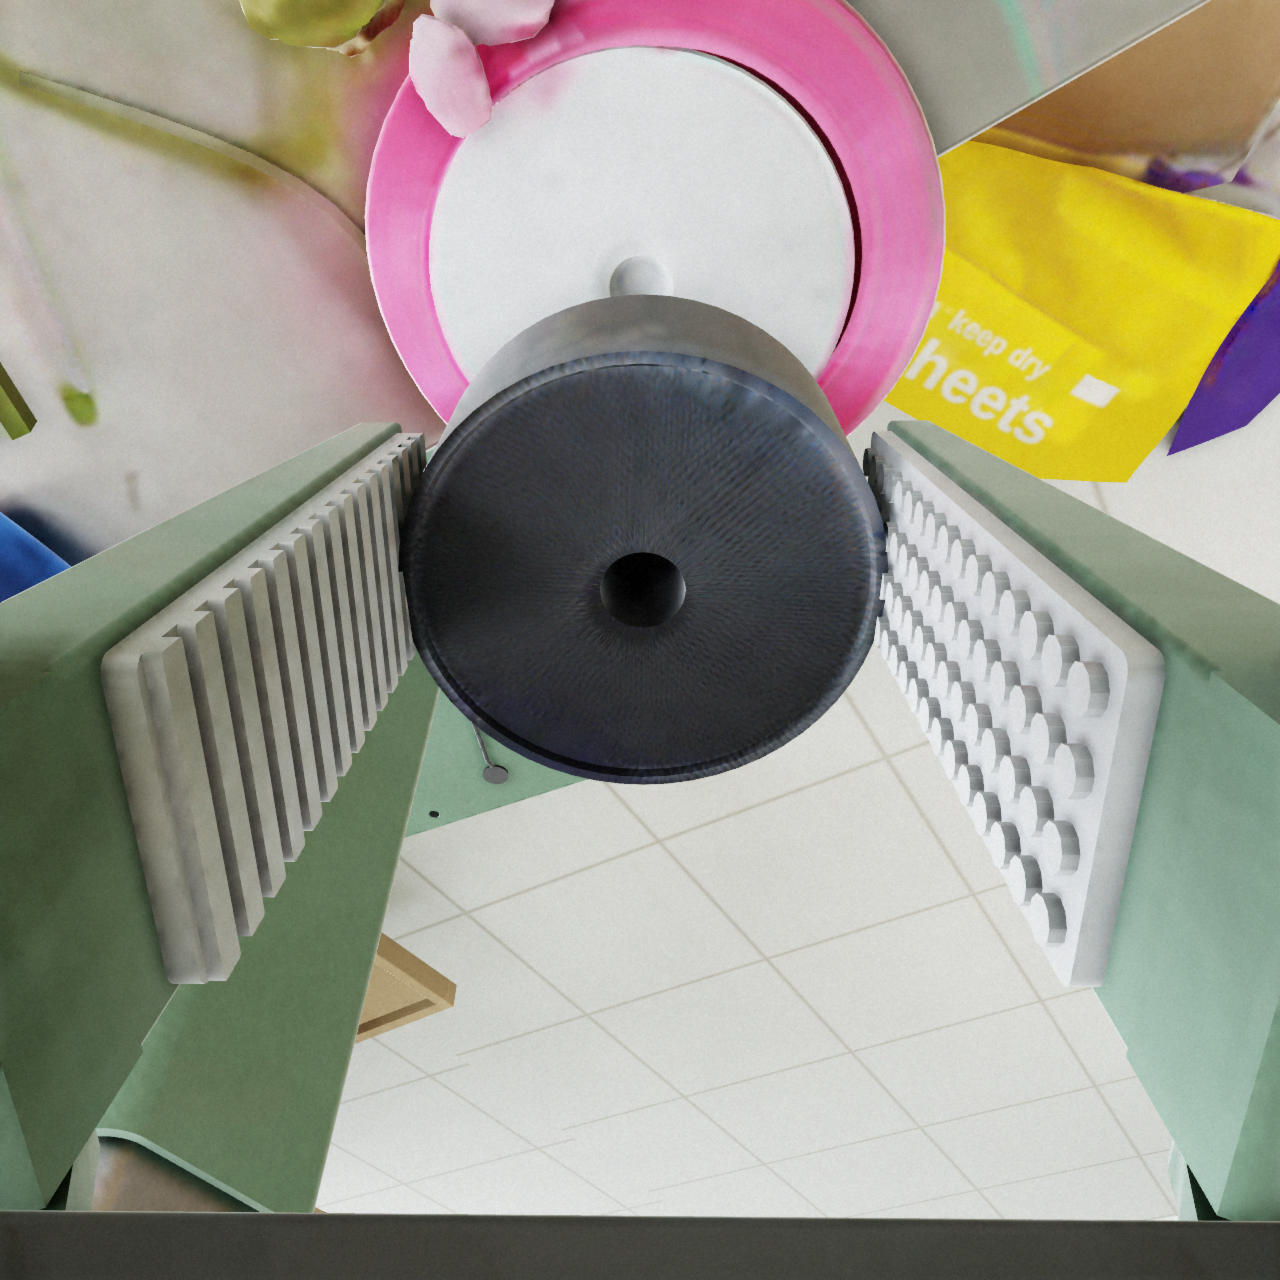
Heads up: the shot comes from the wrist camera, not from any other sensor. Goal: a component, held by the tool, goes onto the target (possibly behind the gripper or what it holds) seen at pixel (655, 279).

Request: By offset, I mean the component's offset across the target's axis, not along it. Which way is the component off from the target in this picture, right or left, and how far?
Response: Left, 1.4 mm

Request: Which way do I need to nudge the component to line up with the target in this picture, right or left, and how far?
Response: Right, 1.4 mm

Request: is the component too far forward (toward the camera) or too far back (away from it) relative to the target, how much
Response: too far back, 15.9 mm

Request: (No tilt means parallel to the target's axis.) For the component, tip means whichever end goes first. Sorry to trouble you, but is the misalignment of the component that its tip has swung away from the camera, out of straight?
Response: Yes

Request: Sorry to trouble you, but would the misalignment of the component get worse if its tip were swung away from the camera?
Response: Yes

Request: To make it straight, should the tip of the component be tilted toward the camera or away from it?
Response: The tip should be tilted 9° toward the camera.
